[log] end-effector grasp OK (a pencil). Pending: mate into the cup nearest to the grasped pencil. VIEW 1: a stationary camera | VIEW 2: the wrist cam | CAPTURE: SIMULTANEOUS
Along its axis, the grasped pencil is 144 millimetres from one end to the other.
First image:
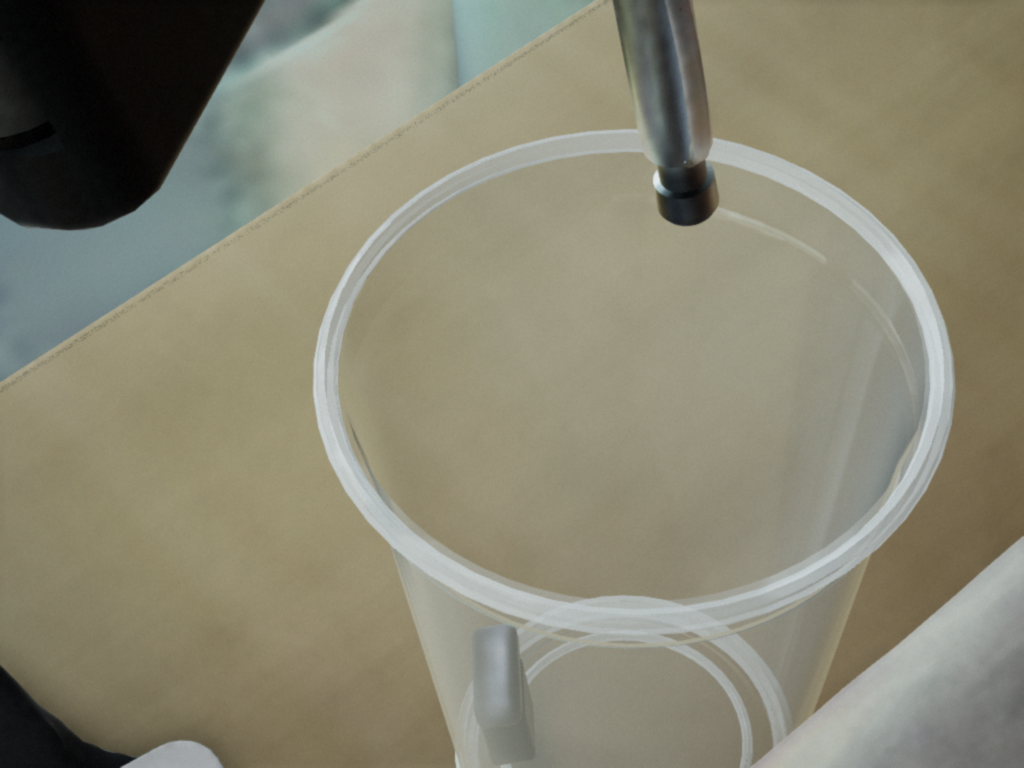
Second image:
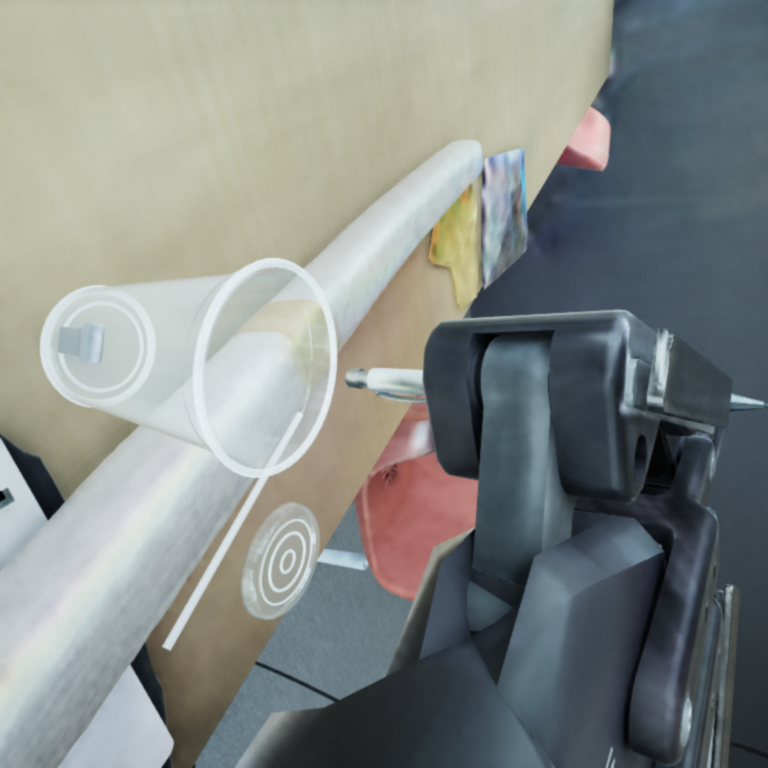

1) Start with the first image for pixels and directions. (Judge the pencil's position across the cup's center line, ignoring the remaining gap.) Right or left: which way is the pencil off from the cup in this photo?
It's off to the right.
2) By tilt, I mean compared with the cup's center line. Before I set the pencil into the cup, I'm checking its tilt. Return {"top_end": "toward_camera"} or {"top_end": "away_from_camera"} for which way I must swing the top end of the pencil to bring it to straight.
{"top_end": "toward_camera"}
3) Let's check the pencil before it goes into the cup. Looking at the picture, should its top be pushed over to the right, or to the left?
Right
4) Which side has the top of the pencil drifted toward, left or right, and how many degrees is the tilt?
Left, 9°
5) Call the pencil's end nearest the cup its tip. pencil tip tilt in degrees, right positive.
9
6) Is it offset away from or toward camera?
Away
